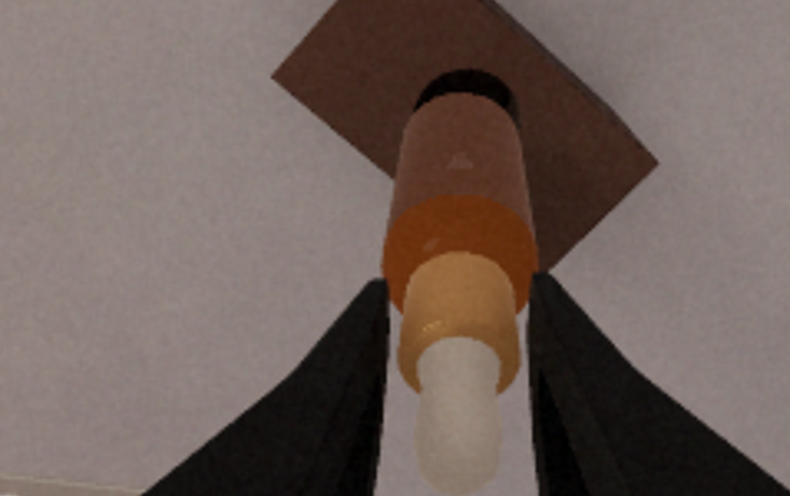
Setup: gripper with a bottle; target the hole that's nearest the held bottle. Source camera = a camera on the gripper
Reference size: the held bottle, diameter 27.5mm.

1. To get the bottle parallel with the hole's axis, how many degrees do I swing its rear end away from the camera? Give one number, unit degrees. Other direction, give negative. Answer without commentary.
-10.2

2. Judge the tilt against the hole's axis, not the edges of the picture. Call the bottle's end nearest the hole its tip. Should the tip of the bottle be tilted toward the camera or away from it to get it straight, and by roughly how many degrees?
Away from the camera, 10.2°
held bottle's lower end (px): (460, 143)
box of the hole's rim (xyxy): [412, 68, 521, 173]
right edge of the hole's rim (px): (521, 120)

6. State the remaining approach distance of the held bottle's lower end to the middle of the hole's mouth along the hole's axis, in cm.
Can't tell exactly from this far: roughly 1 to 2.8 cm. A closer look would settle it.
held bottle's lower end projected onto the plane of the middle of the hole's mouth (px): (460, 121)
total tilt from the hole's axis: 10.2°
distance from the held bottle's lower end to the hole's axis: 0.2 cm
